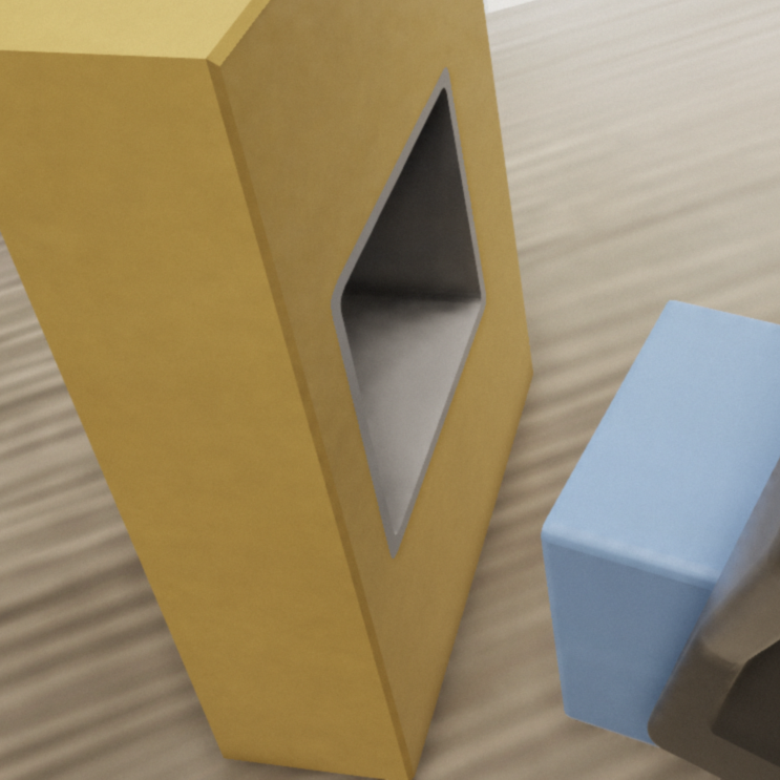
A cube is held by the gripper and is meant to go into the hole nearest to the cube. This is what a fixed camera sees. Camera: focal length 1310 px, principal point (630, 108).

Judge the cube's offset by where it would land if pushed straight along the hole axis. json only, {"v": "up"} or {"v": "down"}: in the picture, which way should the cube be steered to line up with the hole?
{"v": "up"}
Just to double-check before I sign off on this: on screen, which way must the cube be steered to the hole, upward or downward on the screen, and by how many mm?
Upward, 18.0 mm
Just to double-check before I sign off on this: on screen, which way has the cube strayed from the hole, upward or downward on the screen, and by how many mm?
Downward, 18.0 mm
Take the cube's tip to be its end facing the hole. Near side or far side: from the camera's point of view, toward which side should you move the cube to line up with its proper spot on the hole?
Far side
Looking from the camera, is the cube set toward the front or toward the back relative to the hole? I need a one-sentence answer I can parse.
It is set toward the front.
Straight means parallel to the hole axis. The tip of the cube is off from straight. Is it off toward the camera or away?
away
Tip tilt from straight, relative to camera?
9° away from the camera.
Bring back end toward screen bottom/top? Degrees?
Toward screen top, 11°
